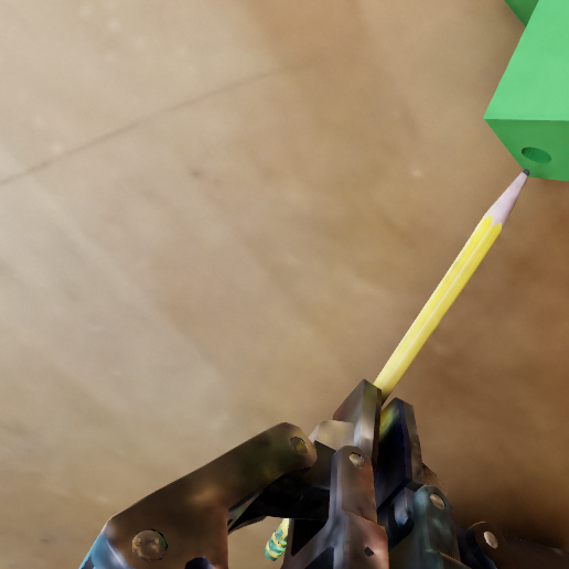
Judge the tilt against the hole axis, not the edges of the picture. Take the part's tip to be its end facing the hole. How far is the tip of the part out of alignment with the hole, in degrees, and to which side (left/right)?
9 degrees, right

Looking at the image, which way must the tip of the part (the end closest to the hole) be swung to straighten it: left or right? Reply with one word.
left

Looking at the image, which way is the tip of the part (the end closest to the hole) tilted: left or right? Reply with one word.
right

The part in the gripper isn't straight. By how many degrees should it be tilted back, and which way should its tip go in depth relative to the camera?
18°, tip away from the camera

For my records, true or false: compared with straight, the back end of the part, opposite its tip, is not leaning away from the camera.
False

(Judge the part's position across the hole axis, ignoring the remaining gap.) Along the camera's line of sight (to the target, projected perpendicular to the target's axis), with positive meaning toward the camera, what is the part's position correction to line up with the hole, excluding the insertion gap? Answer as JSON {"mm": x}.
{"mm": 5.2}
